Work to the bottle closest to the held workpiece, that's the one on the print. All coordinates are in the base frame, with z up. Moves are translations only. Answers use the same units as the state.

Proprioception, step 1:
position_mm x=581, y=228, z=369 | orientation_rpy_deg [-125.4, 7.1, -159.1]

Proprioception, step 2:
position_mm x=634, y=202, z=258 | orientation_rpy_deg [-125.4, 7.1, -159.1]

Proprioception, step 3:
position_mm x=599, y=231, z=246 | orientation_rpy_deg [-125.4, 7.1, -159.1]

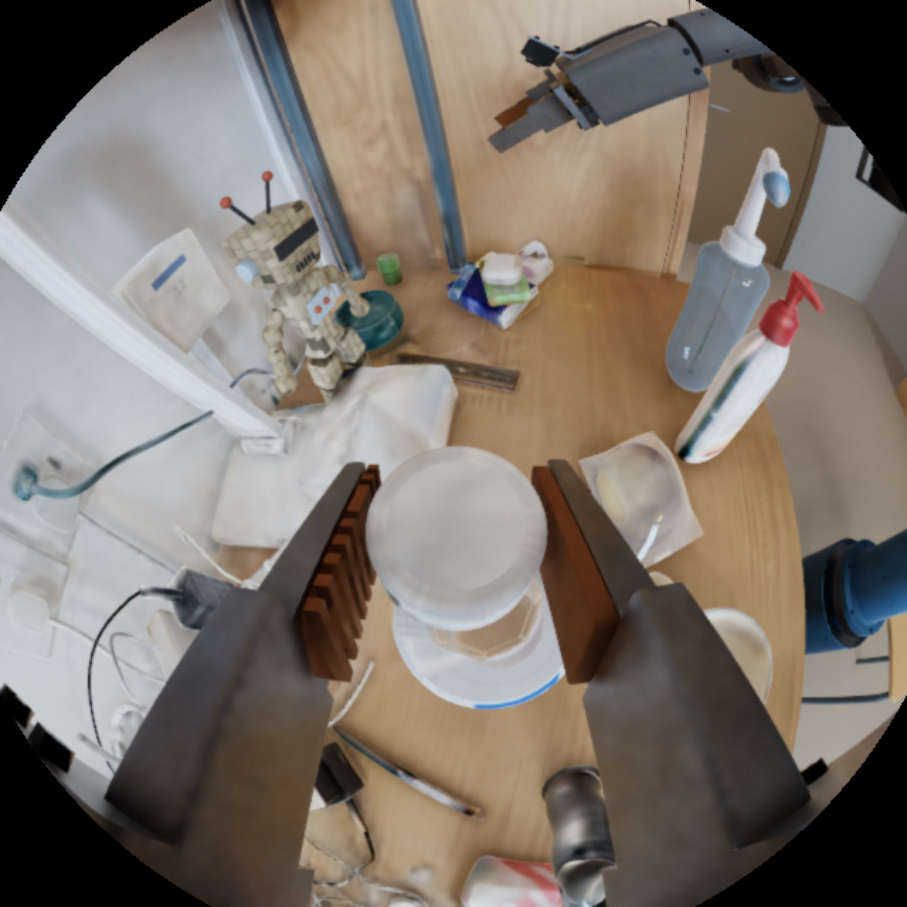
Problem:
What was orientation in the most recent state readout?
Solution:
[-125.4, 7.1, -159.1]
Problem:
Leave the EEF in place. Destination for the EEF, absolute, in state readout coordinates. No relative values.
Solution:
x=599, y=231, z=246
